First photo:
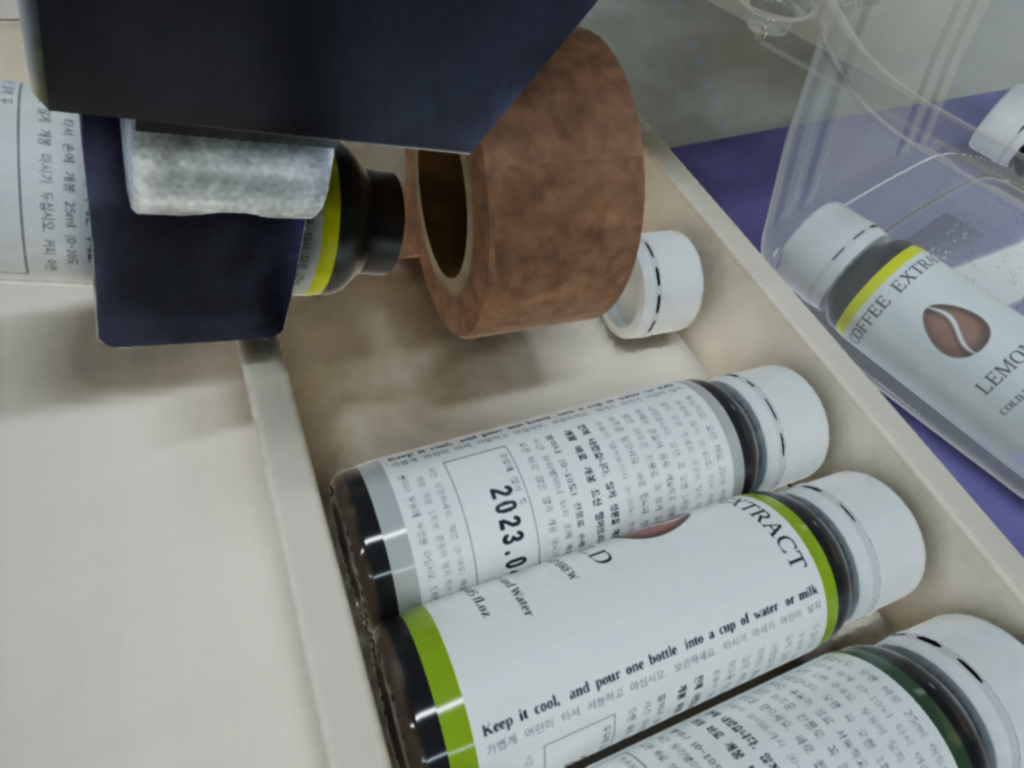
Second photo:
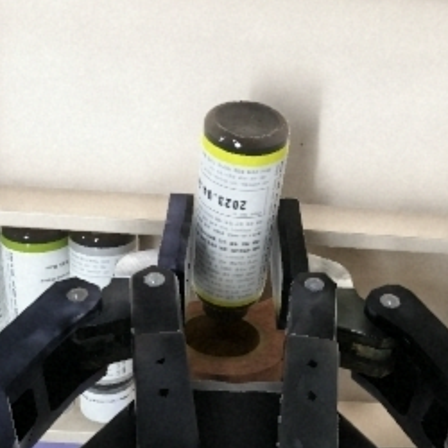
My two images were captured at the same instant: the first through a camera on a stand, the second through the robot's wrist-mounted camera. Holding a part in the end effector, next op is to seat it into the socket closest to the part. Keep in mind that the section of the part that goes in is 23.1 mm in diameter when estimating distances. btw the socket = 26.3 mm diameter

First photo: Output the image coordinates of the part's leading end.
[385, 223]

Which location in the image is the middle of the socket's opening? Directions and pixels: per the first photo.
[440, 193]

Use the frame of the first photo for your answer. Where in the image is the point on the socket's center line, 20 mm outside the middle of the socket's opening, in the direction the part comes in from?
[308, 205]

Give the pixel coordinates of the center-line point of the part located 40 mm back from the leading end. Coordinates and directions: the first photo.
[86, 192]

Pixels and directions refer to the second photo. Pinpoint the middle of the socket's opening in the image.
[220, 334]

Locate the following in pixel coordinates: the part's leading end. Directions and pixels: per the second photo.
[225, 304]

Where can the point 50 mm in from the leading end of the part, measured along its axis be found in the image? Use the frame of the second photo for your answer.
[240, 180]

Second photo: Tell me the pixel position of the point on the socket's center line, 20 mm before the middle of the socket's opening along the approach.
[227, 281]

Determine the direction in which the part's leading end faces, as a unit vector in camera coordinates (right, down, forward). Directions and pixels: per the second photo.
[-0.11, 0.74, 0.67]

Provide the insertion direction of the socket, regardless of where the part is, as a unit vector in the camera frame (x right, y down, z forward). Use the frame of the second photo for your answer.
[-0.13, 0.88, 0.45]

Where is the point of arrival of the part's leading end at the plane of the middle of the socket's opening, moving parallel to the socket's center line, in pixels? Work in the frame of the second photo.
[222, 326]

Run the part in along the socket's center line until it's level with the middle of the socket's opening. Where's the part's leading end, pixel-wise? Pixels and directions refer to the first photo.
[437, 218]

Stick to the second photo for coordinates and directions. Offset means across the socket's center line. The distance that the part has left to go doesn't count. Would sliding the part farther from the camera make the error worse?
Yes

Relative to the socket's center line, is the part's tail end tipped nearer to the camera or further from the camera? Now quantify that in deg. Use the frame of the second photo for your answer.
nearer, 15 degrees

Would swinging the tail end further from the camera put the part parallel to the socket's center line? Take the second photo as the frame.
yes

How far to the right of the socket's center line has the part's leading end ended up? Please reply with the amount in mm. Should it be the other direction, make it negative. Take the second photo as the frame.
0.3

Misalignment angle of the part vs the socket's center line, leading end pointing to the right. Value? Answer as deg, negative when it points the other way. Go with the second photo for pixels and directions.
0

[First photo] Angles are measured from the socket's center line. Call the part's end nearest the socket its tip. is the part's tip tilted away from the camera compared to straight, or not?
yes

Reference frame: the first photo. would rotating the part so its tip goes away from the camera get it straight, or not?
no
